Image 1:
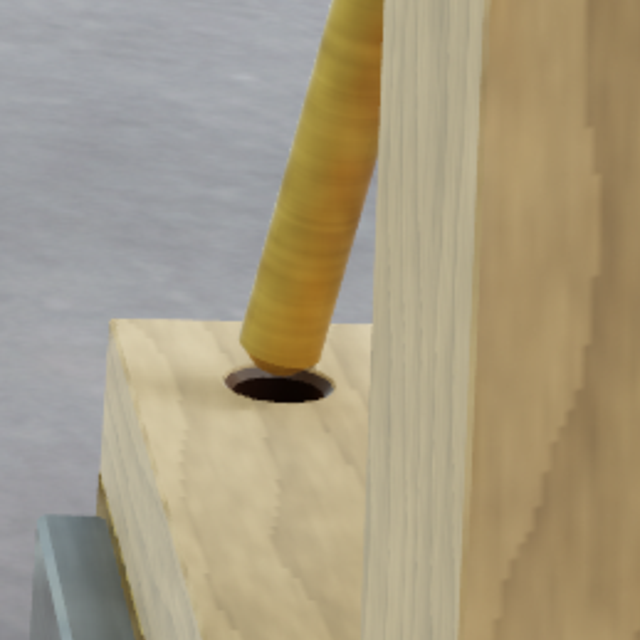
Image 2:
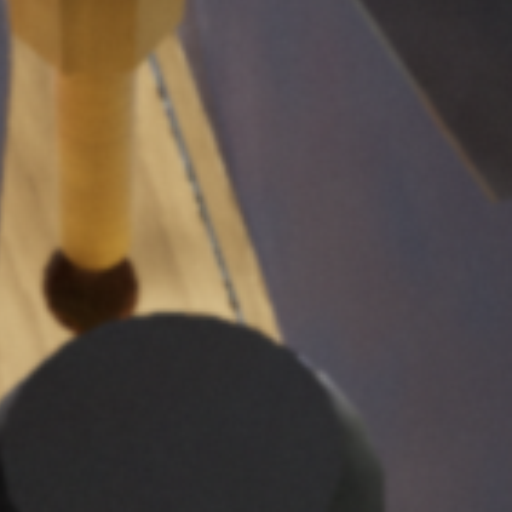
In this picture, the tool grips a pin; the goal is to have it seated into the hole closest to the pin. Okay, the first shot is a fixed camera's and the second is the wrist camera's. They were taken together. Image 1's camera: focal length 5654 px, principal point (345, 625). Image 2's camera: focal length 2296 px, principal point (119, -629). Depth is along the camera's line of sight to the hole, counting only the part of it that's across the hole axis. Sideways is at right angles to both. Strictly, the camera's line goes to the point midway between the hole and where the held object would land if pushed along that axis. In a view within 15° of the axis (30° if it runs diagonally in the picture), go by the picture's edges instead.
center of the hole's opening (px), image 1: (279, 383)
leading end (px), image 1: (274, 365)
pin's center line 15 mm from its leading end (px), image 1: (327, 176)
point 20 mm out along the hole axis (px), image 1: (299, 115)
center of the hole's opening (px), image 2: (91, 286)
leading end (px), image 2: (95, 239)
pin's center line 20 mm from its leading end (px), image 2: (94, 135)
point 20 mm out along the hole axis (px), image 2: (141, 203)
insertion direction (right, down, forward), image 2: [-0.20, 0.61, 0.77]
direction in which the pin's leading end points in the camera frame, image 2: [0.00, 0.67, 0.75]
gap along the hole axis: 2.4 mm
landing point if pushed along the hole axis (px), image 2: (90, 248)
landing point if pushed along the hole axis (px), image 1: (272, 396)
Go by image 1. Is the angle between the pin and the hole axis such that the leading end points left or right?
left
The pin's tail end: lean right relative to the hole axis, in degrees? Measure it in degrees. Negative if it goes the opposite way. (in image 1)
10
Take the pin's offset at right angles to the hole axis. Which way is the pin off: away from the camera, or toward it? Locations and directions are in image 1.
toward
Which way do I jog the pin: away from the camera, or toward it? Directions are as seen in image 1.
away
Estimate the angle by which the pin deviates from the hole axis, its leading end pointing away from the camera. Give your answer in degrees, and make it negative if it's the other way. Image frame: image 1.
5
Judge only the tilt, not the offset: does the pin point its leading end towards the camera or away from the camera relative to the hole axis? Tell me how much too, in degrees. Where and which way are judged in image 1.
5° away
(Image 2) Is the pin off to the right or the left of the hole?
It's off to the left.
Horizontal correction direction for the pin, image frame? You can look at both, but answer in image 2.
right
